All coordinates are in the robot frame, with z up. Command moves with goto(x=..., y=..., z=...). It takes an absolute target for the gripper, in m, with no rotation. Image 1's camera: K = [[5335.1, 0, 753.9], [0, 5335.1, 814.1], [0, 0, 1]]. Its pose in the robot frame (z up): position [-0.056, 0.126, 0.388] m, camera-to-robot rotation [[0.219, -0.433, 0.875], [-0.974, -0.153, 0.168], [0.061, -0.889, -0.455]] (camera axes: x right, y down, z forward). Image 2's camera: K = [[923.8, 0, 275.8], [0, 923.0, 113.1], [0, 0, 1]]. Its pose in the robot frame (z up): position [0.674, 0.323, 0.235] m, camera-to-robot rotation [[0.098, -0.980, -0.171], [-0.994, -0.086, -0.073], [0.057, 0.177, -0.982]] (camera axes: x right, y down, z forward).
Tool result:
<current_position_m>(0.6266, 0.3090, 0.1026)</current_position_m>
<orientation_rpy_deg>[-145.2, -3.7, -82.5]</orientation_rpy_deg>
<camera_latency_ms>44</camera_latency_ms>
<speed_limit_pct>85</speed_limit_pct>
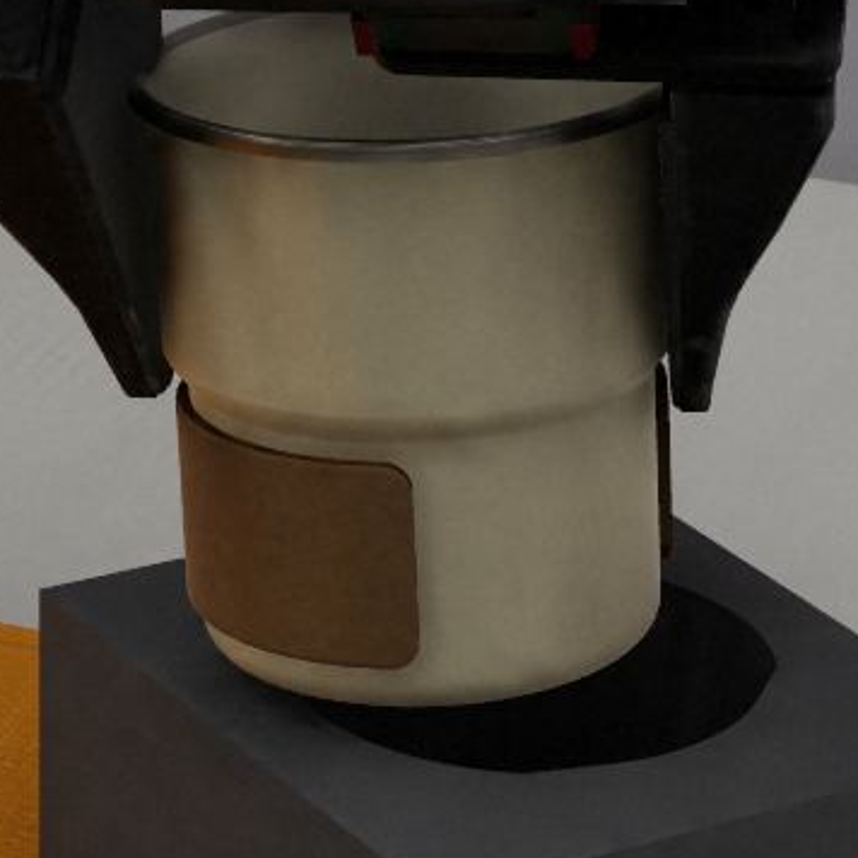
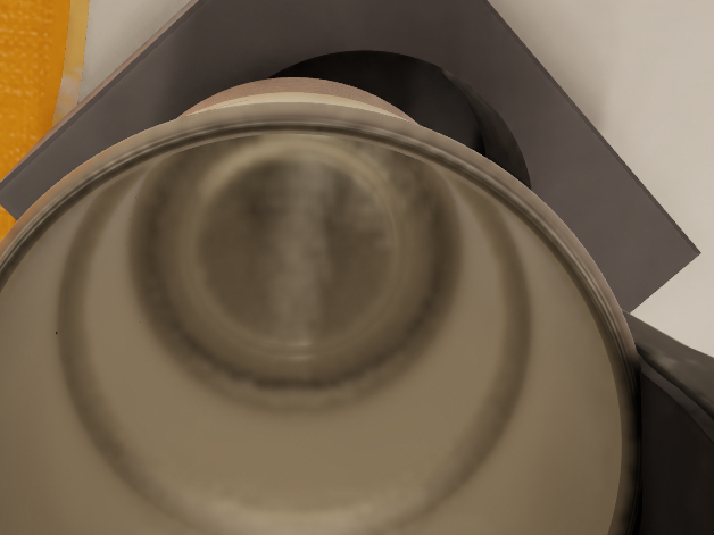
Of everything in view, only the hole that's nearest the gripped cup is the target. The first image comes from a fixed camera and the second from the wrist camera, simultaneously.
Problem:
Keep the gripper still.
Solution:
goto(x=0.6266, y=0.3090, z=0.1026)
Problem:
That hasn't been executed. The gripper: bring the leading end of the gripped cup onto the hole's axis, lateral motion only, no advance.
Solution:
goto(x=0.6307, y=0.2953, z=0.1026)
